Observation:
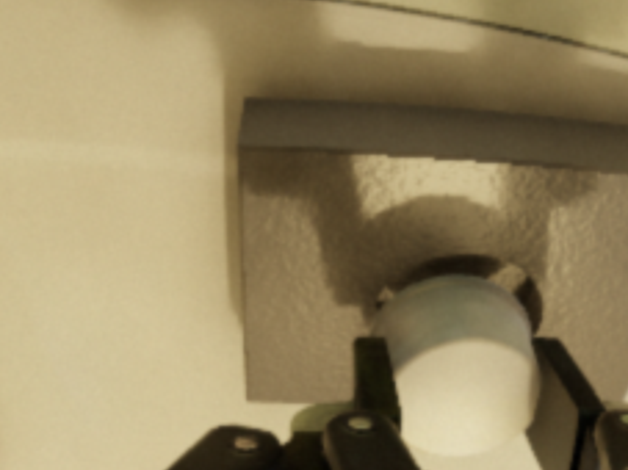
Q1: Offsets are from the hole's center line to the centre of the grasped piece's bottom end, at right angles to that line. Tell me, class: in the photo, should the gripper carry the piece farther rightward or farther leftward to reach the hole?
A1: It should carry it farther rightward.
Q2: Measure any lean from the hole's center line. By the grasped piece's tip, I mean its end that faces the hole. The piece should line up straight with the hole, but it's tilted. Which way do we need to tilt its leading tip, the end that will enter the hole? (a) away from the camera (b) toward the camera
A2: b
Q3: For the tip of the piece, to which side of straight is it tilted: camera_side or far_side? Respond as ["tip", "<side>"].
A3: ["tip", "far_side"]
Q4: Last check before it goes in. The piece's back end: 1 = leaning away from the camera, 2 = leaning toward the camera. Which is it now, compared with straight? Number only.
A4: 2
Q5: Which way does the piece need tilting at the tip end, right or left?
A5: Right
